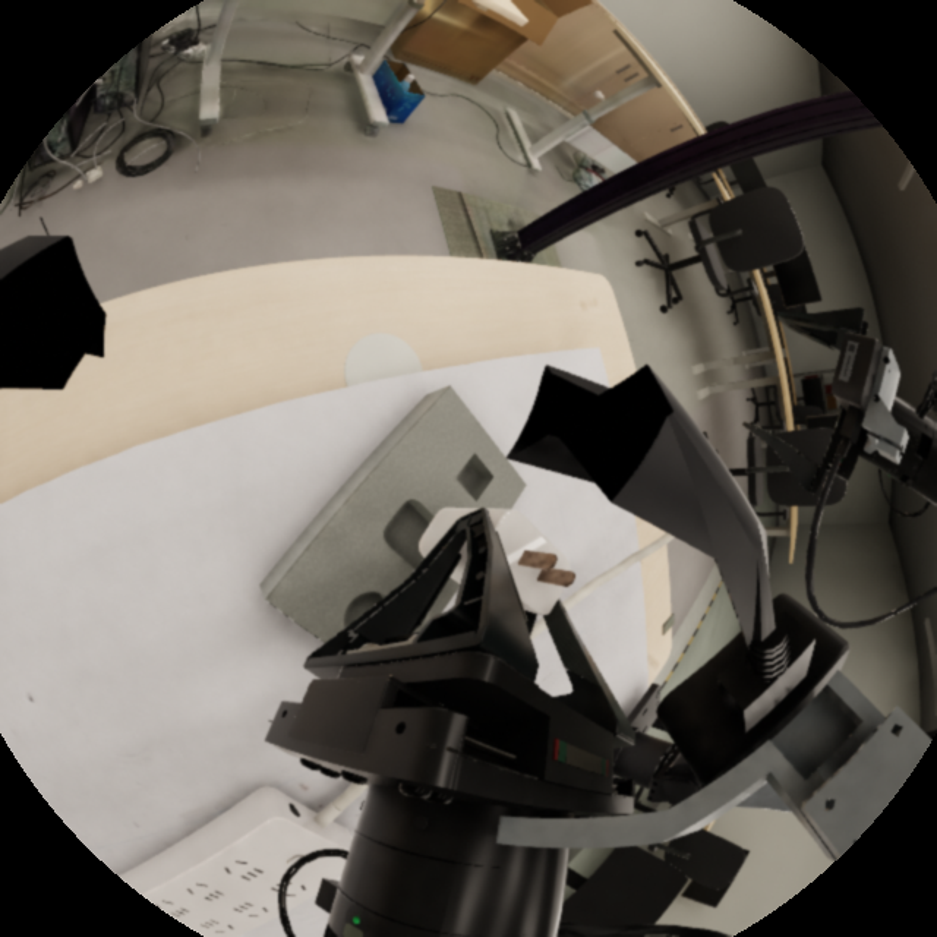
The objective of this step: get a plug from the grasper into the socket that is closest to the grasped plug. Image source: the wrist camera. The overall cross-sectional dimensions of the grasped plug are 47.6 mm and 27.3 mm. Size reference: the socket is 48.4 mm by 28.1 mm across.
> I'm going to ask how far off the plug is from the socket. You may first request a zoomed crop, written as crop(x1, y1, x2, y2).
crop(290, 380, 620, 710)
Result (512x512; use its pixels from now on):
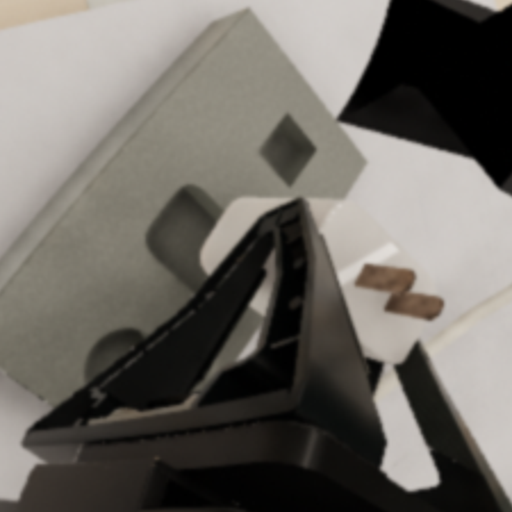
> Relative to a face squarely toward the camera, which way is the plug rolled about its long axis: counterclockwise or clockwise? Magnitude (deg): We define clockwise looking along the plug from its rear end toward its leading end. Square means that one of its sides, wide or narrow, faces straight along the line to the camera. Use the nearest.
Clockwise, 23°
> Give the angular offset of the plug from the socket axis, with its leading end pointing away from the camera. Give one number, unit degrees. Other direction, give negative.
+3
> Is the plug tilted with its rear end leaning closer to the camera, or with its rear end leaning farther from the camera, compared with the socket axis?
Closer
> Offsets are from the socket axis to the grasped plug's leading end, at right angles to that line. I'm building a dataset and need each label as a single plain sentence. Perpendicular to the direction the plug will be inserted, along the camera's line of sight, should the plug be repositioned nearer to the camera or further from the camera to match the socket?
It should be repositioned nearer to the camera.
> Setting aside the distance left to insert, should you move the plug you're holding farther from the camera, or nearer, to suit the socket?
Nearer
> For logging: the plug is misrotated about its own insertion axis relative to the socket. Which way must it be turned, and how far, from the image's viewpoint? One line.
clockwise 5 degrees
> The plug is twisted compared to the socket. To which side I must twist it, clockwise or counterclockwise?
Clockwise
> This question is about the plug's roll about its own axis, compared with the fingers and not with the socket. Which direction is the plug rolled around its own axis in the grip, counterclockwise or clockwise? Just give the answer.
Counterclockwise
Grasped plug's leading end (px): [265, 267]
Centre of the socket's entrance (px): [211, 254]
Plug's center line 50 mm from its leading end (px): [378, 288]
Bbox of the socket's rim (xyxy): [136, 175, 276, 326]
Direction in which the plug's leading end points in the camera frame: [-0.57, 0.07, 0.81]
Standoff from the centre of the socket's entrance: 20.4 mm
